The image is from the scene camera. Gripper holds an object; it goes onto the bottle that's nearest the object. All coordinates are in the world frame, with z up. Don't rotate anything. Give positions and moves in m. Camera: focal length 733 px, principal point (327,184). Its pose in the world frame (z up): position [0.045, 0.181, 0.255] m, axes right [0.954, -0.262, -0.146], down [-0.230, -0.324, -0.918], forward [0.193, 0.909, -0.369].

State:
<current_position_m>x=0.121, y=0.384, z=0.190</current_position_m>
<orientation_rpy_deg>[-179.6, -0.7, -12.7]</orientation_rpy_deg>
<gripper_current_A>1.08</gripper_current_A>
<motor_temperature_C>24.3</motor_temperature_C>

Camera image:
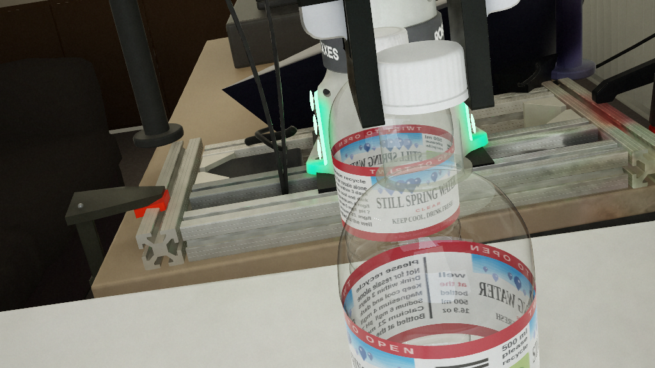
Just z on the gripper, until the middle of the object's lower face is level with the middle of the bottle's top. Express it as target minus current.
x=0.000, y=0.000, z=-0.022
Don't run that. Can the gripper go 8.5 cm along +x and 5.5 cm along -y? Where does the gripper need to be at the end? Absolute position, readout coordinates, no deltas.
x=0.206, y=0.329, z=0.190
